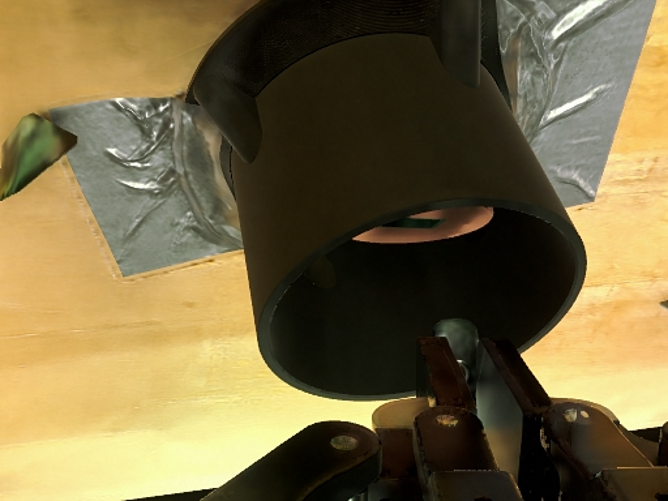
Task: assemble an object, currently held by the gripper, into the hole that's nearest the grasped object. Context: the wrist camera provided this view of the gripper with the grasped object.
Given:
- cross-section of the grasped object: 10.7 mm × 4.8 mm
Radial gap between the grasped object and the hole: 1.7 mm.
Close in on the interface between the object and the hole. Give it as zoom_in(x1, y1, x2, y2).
zoom_in(330, 130, 580, 380)
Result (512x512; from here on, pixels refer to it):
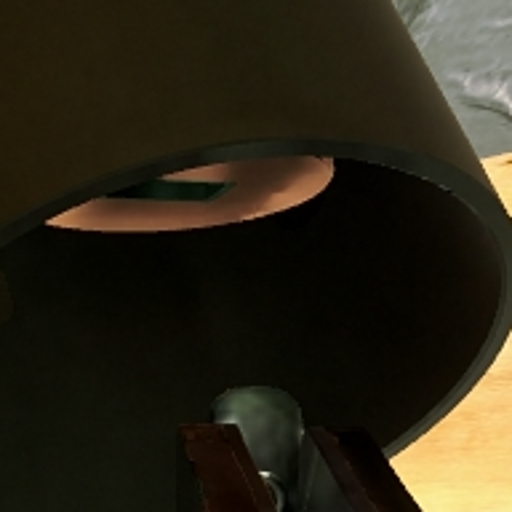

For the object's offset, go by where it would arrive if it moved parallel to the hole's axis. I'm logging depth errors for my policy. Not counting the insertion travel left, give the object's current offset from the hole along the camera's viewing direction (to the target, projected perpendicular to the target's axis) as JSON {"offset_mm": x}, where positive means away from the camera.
{"offset_mm": -4.9}

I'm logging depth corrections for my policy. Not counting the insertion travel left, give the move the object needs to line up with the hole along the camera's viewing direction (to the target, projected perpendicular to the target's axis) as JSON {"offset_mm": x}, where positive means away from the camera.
{"offset_mm": 4.9}

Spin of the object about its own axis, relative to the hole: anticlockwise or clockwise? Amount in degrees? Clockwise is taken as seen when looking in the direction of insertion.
anticlockwise, 12 deg

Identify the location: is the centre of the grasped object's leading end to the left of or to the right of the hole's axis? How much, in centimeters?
right, 0.88 cm

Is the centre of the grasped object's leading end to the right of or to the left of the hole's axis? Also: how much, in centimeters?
right, 0.88 cm

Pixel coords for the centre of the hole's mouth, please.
[164, 190]

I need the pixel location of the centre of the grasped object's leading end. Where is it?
[251, 388]

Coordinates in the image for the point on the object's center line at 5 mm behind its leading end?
[253, 431]

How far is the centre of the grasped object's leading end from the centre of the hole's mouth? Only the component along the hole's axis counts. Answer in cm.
2.62 cm
